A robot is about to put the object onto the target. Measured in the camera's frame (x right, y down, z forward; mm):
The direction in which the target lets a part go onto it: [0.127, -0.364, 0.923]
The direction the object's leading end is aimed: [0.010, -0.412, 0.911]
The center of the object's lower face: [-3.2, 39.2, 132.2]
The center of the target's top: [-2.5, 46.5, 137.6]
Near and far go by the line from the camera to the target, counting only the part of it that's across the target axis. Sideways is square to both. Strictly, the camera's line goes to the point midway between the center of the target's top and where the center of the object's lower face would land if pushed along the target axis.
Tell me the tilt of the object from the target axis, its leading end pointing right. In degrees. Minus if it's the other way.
-7
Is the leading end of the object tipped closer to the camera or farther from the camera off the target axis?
closer
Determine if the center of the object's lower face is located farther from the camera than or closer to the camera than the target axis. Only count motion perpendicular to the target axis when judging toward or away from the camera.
closer
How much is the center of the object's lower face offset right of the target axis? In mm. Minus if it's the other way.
-2
